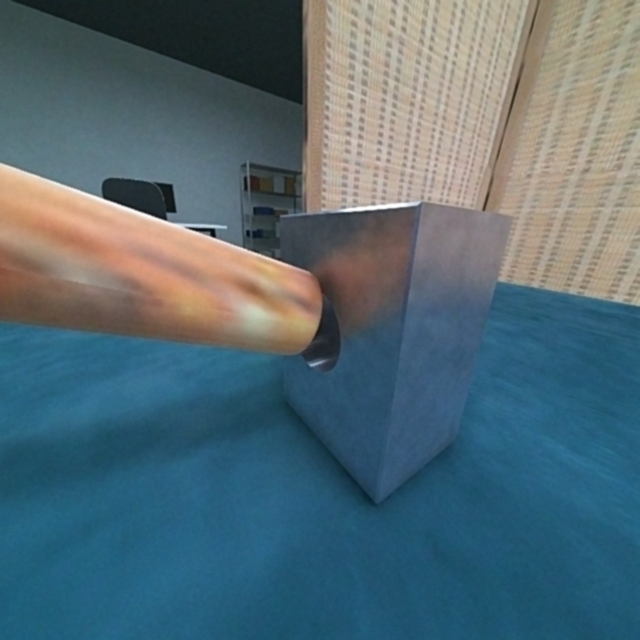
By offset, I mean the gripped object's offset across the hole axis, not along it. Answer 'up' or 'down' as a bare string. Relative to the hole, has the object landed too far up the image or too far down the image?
up
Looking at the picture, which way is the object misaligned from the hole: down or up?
Up
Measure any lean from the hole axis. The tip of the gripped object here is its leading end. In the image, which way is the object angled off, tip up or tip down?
Tip down
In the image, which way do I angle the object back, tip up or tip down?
Tip up
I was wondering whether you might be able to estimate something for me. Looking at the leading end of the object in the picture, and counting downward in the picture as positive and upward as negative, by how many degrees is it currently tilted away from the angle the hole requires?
+20°
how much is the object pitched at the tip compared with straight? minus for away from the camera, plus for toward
-5°
